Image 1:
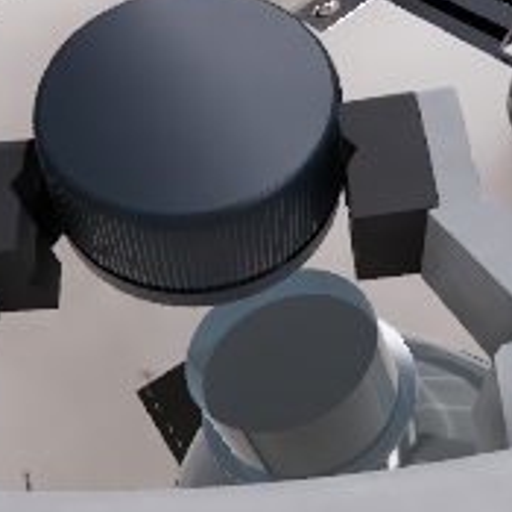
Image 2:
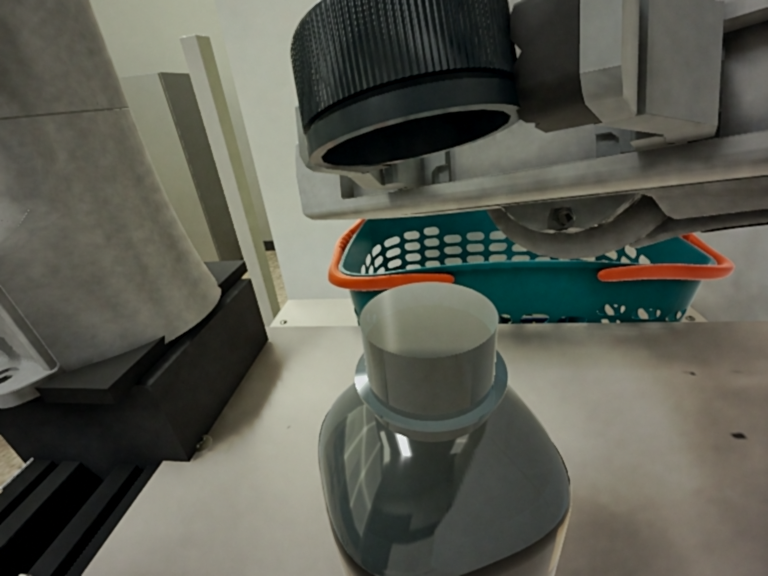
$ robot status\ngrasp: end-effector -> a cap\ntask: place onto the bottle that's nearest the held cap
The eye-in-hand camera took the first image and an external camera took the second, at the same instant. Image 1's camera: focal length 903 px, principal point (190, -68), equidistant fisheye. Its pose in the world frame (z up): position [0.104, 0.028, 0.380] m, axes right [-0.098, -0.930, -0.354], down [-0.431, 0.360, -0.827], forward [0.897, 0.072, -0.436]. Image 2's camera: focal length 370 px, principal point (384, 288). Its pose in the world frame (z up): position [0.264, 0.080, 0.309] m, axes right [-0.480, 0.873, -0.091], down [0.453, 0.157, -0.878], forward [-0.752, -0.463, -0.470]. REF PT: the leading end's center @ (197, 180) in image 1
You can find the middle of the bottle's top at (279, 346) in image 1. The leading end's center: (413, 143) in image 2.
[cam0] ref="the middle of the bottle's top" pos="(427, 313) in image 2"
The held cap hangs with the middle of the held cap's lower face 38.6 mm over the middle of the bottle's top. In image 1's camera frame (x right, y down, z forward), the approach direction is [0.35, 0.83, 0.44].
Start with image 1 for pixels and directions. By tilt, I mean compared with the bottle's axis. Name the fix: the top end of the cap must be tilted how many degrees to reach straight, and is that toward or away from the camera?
15 degrees away from the camera
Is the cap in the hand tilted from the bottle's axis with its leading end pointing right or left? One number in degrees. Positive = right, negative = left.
-11
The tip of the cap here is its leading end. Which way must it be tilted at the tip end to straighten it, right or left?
right
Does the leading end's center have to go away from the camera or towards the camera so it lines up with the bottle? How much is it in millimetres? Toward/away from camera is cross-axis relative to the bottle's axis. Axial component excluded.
Towards, 2 mm
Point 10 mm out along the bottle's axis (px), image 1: (260, 311)
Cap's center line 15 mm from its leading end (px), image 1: (187, 110)
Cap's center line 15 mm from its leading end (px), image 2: (398, 57)
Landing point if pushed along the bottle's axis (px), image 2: (422, 317)
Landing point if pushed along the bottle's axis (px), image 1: (280, 337)
